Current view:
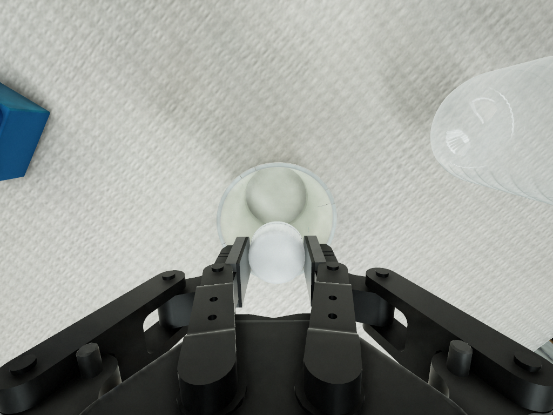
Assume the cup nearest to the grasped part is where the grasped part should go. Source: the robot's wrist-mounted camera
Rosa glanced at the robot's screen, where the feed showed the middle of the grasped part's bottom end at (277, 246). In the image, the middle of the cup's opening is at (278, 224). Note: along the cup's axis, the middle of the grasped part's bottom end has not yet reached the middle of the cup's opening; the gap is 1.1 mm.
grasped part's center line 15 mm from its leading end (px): (276, 256)
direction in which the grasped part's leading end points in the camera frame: [0.02, -0.23, 0.97]
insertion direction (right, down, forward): [-0.01, -0.27, 0.96]
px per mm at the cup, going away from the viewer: 1.6
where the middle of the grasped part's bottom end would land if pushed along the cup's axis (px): (277, 245)
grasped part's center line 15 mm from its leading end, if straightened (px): (277, 257)
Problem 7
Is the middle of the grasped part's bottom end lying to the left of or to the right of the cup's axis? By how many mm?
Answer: left, 1.0 mm
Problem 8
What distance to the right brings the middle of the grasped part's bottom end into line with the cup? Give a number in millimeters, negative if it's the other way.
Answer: 1.0
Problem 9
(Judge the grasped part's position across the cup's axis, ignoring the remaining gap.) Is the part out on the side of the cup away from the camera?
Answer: Yes
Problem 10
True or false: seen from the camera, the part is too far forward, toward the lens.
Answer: False
